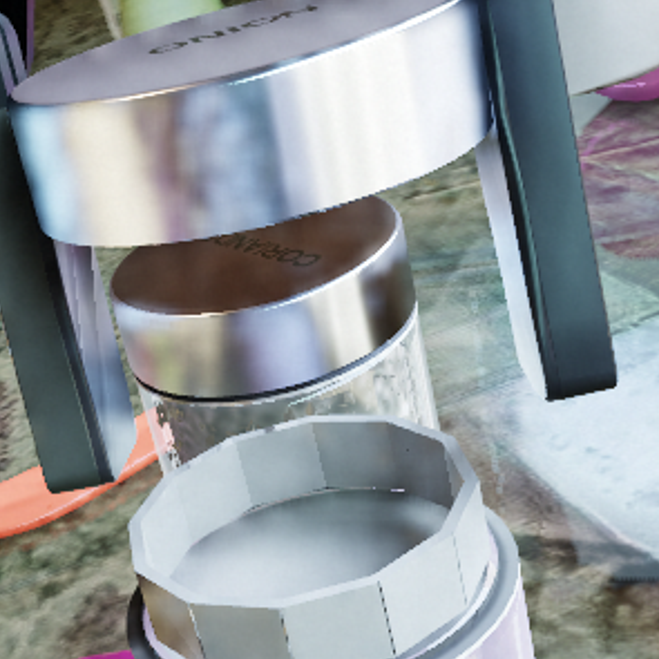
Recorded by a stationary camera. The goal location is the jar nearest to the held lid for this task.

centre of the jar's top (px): (296, 502)
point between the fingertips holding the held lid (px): (320, 440)
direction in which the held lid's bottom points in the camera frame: [0.24, 0.89, 0.39]
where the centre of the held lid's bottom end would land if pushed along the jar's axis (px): (335, 488)
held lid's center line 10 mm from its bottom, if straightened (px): (237, 64)
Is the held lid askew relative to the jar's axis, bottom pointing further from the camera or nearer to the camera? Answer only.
nearer
